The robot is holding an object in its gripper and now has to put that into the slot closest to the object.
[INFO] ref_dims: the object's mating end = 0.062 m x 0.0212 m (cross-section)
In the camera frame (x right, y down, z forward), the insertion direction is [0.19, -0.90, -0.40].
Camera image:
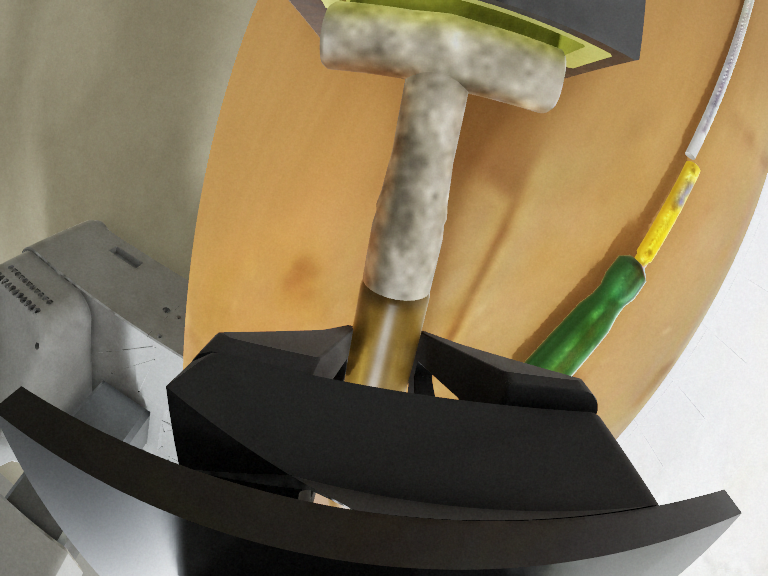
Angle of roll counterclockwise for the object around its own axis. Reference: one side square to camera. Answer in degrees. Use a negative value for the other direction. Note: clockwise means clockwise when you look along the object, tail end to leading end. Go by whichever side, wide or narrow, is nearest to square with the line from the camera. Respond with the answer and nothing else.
-4

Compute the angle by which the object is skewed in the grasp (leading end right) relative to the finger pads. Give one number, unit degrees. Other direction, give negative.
-1

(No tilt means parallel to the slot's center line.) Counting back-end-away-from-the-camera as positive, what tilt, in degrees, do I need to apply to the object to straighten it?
-4 degrees

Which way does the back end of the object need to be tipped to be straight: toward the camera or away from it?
The back end needs to be tipped toward the camera.
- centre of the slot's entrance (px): (462, 16)
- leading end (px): (450, 16)
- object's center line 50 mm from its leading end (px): (416, 187)
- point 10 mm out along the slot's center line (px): (455, 48)
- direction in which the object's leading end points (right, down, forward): [0.17, -0.87, -0.47]
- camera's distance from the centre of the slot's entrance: 10.5 cm

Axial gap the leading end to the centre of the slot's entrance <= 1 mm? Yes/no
yes
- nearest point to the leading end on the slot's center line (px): (461, 19)
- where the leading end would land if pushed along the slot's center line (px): (450, 14)
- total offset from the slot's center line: 3.1 mm
